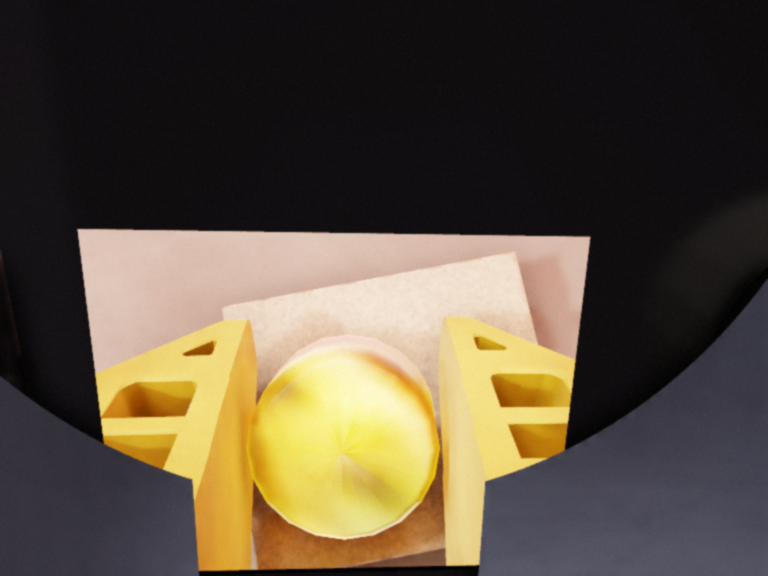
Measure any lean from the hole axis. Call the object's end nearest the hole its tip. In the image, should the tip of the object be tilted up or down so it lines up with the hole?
down
